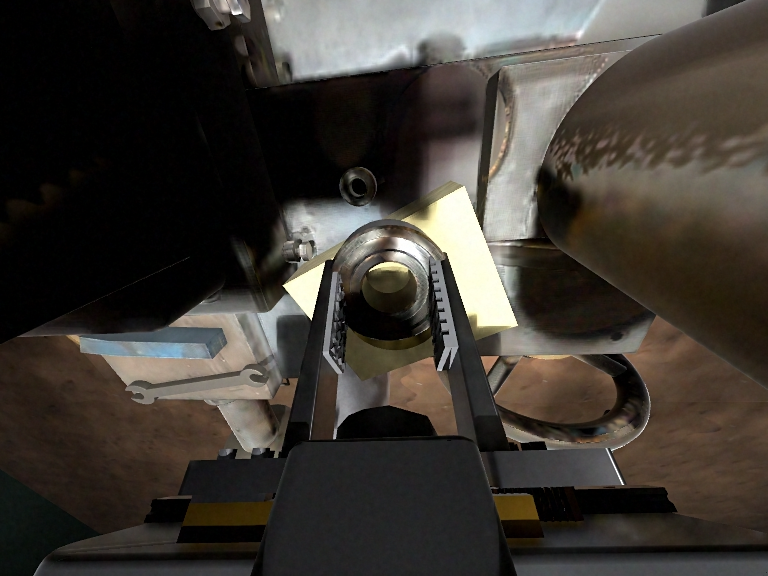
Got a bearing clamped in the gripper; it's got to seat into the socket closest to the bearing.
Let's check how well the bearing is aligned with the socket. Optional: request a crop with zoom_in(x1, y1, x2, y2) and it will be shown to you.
zoom_in(230, 50, 570, 390)
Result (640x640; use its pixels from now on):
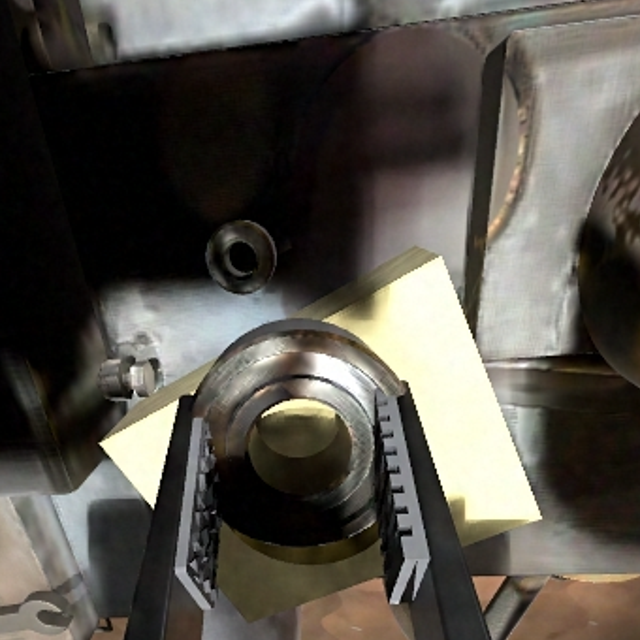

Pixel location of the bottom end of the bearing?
(298, 418)

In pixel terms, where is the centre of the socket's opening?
(307, 493)

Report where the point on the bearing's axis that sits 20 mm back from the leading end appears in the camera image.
(300, 447)

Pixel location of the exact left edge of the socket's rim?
(214, 487)

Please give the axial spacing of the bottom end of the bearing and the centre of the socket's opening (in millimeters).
3.3 mm

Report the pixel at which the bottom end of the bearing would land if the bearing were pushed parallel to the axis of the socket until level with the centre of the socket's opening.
(298, 413)

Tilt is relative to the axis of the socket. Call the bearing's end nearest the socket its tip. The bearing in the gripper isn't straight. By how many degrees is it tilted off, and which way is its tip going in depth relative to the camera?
6°, tip away from the camera

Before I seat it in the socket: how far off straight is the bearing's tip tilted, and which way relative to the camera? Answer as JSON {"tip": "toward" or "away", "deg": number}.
{"tip": "away", "deg": 6}

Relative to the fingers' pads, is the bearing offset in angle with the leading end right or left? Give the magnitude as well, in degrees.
left, 1°

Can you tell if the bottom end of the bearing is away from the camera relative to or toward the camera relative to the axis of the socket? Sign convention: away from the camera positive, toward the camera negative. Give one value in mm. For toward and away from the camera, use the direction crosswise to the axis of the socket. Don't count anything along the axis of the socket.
-25.1
